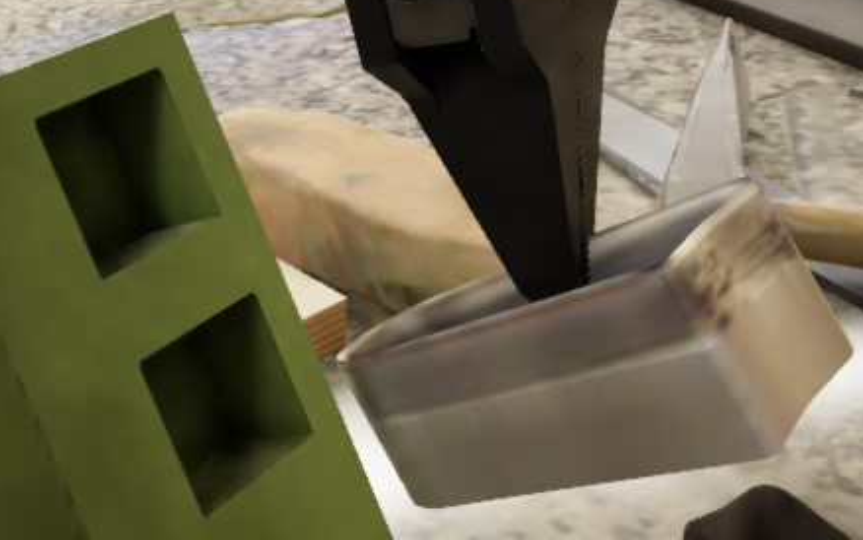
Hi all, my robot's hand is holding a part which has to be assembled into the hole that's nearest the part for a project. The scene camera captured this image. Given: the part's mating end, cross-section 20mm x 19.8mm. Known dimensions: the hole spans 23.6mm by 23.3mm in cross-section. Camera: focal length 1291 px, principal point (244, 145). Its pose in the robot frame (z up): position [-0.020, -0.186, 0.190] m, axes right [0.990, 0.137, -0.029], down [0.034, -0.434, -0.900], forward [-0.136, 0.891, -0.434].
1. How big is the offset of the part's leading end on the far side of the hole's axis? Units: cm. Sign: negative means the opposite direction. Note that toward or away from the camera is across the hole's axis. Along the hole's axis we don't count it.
0.42
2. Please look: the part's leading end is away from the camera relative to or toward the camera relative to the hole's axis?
away
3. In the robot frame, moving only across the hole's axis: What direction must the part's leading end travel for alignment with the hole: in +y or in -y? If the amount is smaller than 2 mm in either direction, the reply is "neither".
neither
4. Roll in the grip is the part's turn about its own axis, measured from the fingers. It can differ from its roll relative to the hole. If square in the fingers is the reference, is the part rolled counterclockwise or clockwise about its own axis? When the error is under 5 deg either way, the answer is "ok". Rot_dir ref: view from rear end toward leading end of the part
ok
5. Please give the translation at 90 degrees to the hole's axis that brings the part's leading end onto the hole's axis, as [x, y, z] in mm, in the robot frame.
[-3.2, -1.0, 3.8]
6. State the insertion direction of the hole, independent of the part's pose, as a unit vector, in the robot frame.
[-0.72, 0.49, -0.49]
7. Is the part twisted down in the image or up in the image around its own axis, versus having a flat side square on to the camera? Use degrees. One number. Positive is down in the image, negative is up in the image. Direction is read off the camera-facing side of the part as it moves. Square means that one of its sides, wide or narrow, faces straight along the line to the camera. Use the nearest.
17
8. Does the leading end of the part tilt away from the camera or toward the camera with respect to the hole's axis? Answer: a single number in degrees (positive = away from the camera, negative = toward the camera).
3
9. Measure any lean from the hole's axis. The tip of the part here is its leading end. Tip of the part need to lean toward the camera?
Yes
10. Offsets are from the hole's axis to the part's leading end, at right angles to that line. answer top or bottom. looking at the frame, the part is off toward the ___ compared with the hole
bottom
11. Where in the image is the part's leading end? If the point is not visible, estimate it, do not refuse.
(387, 410)
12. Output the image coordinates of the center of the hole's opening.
(230, 400)
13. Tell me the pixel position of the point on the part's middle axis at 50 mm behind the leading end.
(722, 313)
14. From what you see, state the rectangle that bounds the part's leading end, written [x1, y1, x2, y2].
[327, 326, 445, 498]
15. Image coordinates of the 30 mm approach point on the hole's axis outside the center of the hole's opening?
(382, 387)
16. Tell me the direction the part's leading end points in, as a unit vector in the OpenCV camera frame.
[-0.58, 0.34, 0.74]
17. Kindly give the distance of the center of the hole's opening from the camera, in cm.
18.5 cm
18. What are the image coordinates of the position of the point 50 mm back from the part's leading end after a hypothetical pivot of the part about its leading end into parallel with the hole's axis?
(752, 386)
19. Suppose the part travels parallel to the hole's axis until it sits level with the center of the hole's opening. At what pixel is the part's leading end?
(254, 419)
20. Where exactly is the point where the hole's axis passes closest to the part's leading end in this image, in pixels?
(361, 389)
